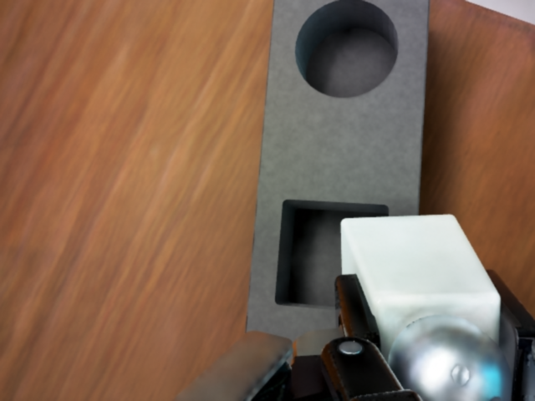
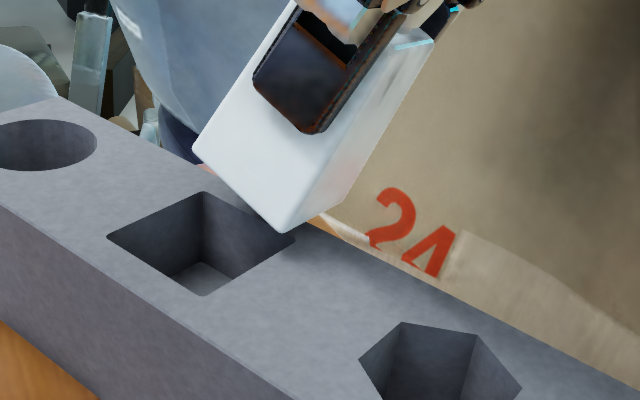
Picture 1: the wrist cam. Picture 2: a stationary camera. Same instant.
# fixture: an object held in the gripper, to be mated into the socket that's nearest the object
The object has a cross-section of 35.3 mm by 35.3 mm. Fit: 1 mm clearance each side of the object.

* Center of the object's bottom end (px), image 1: (397, 268)
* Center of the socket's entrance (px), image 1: (331, 255)
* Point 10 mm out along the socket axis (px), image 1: (328, 253)
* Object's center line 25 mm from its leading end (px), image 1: (411, 299)
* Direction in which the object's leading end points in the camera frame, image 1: [0.05, -0.24, 0.97]
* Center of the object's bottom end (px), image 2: (269, 177)
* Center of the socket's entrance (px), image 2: (202, 238)
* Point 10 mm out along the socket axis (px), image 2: (204, 207)
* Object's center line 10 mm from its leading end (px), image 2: (285, 151)
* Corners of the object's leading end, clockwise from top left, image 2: (187, 149), (260, 127), (343, 202), (280, 237)
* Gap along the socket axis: 12.0 mm
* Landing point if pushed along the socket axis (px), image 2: (266, 213)
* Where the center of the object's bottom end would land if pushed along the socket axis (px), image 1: (397, 269)
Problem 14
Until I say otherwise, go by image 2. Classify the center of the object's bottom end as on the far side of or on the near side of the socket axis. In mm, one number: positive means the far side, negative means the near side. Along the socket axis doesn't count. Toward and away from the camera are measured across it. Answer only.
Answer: 14.9
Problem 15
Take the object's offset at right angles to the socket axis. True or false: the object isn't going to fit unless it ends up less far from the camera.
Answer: True
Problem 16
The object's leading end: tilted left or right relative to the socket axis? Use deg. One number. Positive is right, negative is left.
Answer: -22.9
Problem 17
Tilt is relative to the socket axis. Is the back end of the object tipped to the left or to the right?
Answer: right
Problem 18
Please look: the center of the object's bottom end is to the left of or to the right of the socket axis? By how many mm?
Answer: 17.3 mm right
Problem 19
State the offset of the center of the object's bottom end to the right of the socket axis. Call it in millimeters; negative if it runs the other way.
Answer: 17.3
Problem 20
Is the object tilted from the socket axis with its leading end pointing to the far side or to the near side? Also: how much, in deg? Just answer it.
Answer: 6.2° to the far side
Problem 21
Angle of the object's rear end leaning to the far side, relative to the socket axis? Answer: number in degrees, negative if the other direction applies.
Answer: -6.2
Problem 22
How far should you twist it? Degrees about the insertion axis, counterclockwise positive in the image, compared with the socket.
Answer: -5.0
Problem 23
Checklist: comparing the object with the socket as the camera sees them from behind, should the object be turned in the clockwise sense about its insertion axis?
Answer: Yes
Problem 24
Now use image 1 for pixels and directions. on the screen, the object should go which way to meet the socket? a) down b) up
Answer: b
